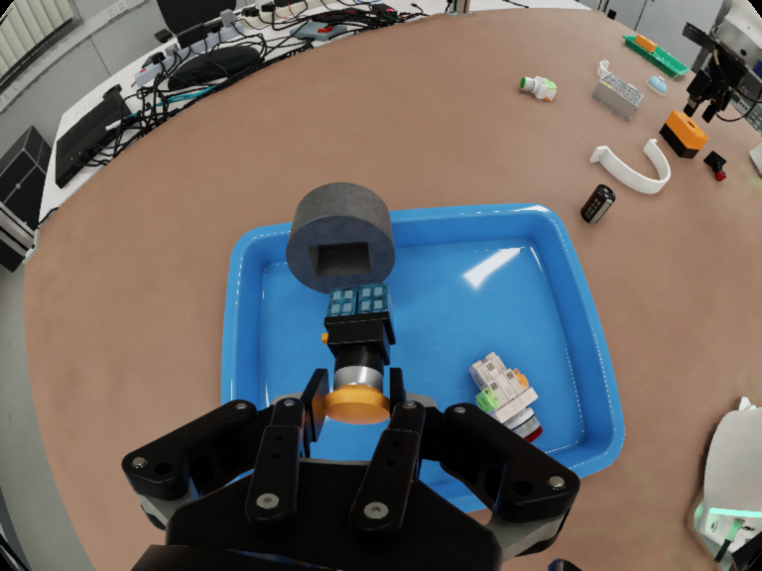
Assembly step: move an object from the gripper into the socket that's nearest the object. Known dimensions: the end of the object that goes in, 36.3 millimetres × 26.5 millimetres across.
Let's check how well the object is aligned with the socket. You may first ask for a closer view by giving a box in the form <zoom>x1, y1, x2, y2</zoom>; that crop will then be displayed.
<zoom>250, 180, 550, 480</zoom>
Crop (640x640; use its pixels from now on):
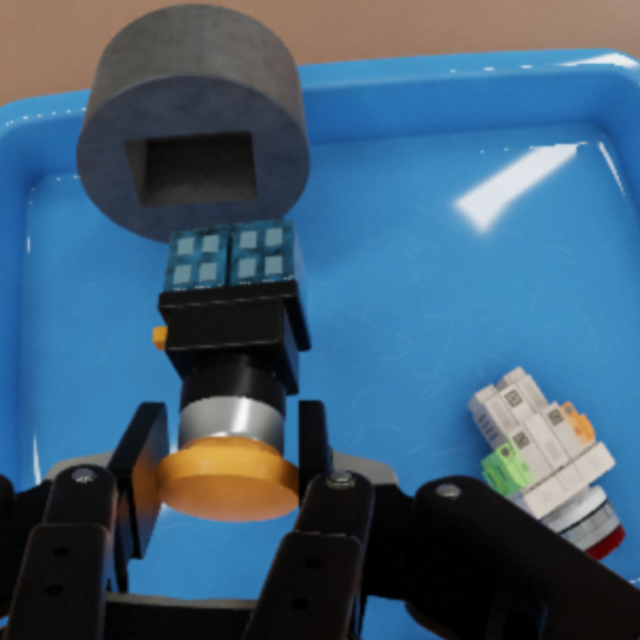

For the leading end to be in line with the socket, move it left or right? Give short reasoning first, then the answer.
Leading end at (241, 241), socket at (192, 170)
Gap along the axis ≈ 29.9 mm
Pushed straight in, it lands at (240, 170)
Its miss has a component of 47.6 px right
Scale that way ≈ 3.11 px/mm
Offset = 47.6 / 3.11 = 15.3 mm
So: Left

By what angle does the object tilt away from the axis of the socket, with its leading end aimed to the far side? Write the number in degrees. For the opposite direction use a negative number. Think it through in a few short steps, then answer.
If it were straight, the object would be seen about 49° from end-on
It's seen about 49° from end-on
Its rear end leans 49 - 49 = 0°
So: 0

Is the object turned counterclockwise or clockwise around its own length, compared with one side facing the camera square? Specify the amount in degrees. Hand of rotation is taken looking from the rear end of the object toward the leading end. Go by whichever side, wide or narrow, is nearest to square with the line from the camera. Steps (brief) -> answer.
Across its leading end, its midline runs from (201, 245) to (282, 236)
Square to the camera, that would run from (200, 238) to (283, 243)
So it's rolled about 15° counterclockwise
So: 15° counterclockwise

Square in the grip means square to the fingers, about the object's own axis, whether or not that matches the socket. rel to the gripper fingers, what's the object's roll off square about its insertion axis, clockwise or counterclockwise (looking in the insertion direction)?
counterclockwise

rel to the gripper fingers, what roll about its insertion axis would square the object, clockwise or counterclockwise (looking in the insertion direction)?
clockwise

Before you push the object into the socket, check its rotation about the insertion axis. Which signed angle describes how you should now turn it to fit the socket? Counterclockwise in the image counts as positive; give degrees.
-7°

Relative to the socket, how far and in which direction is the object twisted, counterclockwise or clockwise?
It's twisted 7° counterclockwise.

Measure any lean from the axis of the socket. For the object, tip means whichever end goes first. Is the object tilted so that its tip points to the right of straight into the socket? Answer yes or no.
yes

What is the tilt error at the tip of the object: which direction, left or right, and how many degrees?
Right, 4°
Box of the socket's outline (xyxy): [122, 130, 257, 207]
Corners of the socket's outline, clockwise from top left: (122, 140), (251, 130), (257, 199), (140, 207)
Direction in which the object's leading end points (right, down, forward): [0.01, -0.74, 0.67]
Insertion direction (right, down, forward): [-0.06, -0.74, 0.67]
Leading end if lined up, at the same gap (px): (189, 241)
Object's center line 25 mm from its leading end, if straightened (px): (243, 311)
